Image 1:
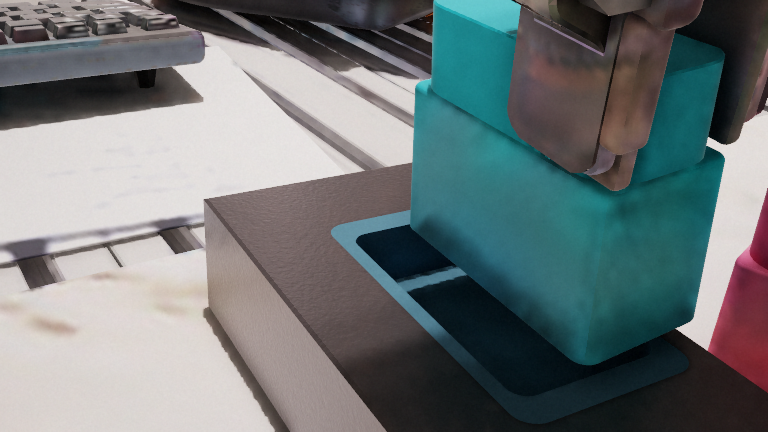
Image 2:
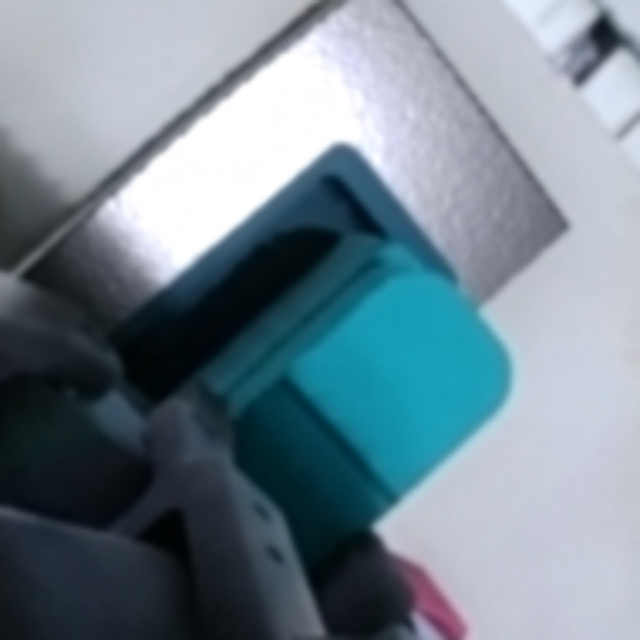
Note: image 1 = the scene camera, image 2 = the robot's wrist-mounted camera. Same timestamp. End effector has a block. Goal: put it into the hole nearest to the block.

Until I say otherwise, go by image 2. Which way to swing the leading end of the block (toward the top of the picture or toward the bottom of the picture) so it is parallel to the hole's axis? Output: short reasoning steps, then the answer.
Leading end at (295, 385)
50 mm back along its center line: (334, 434)
If it were straight, that would be at (351, 447)
The difference has a component of 14.1 px toward the top of the picture
At about 5.82 px/mm, that's 14.1 / 5.82 = 2.4 mm
Its rear end leans asin(2.4 / 50) = 3° that way, so its leading end points toward the bottom of the picture
Answer: Up
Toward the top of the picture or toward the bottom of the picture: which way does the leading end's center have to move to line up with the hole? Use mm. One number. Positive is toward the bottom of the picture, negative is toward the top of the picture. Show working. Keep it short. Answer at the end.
Leading end at (295, 385), hole at (263, 335)
Gap along the axis ≈ 4.0 mm
Pushed straight in, it lands at (291, 381)
Its miss has a component of 47.2 px toward the bottom of the picture
Scale that way ≈ 4.61 px/mm
Offset = 47.2 / 4.61 = 10.2 mm
Answer: -10.2
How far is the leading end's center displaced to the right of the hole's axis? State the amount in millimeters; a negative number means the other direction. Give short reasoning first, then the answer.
Leading end at (295, 385), hole at (263, 335)
Gap along the axis ≈ 4.0 mm
Pushed straight in, it lands at (291, 381)
Its miss has a component of 28.4 px to the right
Scale that way ≈ 4.63 px/mm
Offset = 28.4 / 4.63 = 6.1 mm
Answer: 6.1
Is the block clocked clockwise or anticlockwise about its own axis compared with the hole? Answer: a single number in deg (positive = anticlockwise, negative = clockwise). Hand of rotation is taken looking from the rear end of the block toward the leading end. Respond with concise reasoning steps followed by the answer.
Across its leading end, its midline runs from (182, 486) to (407, 283)
Matched to the hole, that would run from (180, 483) to (410, 286)
So it's rolled about 2° anticlockwise
Answer: 2
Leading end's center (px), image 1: (539, 266)
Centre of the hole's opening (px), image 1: (490, 288)
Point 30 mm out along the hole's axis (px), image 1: (506, 166)
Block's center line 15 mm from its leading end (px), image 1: (545, 208)
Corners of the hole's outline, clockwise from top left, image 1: (349, 237), (470, 211), (661, 351), (518, 401)
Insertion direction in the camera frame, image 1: [-0.06, 0.89, 0.46]
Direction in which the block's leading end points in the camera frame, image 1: [0.00, 0.86, 0.50]
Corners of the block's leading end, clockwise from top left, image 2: (130, 431), (358, 225), (456, 339), (234, 539)
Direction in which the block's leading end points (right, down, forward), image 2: [-0.10, -0.16, 0.98]
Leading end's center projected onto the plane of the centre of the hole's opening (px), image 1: (537, 281)
